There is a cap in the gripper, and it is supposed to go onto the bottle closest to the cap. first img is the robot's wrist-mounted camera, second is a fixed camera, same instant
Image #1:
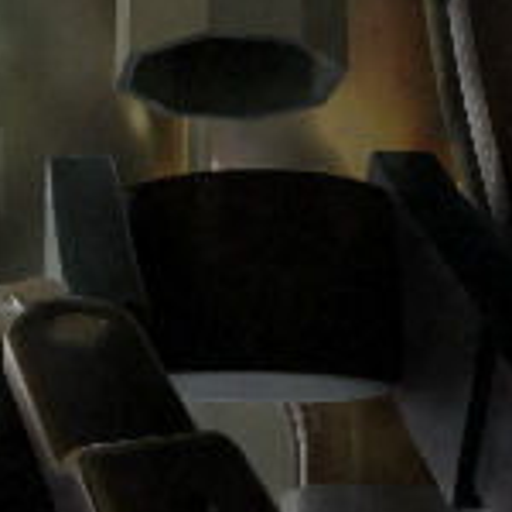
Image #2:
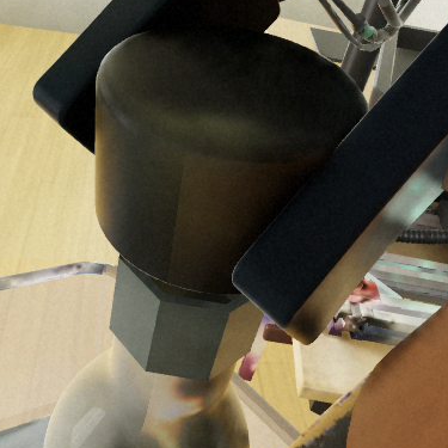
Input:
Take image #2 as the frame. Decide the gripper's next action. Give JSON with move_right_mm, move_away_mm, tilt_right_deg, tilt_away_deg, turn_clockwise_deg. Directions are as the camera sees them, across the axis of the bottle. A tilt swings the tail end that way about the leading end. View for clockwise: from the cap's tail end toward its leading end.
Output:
{"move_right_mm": -0.2, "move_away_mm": 5.0, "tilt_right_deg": 2, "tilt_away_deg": 5, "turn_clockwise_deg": 0}
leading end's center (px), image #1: (251, 201)
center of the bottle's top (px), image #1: (227, 81)
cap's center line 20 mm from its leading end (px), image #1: (255, 389)
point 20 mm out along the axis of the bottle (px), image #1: (230, 258)
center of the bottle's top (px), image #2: (198, 248)
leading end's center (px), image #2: (210, 206)
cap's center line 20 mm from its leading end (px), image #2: (237, 75)
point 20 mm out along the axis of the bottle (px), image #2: (225, 140)
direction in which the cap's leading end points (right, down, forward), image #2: [-0.13, 0.77, 0.63]
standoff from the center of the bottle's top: 12.3 mm
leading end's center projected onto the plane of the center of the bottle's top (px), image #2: (194, 270)
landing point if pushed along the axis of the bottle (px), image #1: (249, 96)
